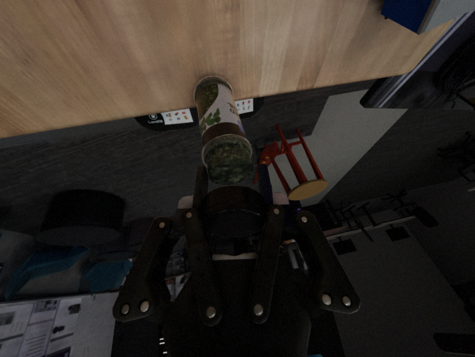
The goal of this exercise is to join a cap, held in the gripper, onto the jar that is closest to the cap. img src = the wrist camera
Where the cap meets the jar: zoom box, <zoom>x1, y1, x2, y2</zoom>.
<zoom>180, 120, 290, 230</zoom>
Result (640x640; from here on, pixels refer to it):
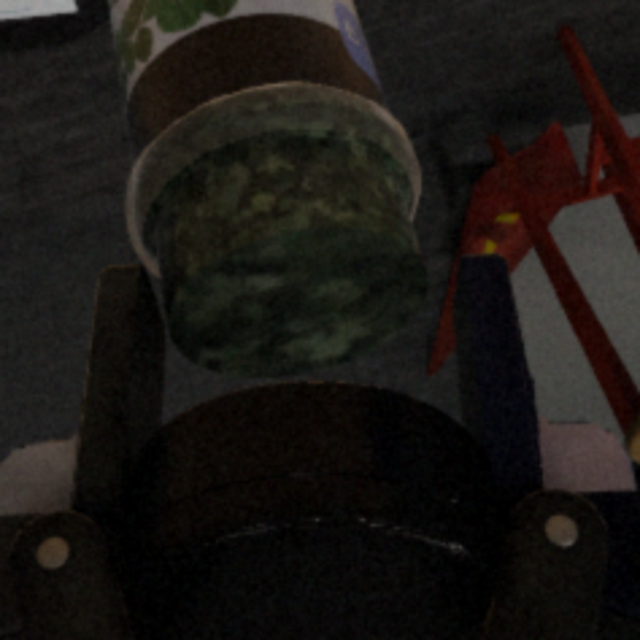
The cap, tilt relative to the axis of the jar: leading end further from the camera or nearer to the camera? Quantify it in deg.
further, 10 degrees
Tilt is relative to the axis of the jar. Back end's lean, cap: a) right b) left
b
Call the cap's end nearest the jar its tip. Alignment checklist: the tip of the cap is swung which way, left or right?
right
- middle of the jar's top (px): [300, 310]
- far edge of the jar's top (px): [312, 372]
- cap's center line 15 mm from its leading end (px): [312, 581]
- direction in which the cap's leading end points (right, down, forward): [-0.04, -0.77, 0.64]
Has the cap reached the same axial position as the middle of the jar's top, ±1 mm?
no
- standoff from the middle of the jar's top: 28.1 mm
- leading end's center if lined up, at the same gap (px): [338, 473]
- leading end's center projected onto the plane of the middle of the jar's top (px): [274, 321]
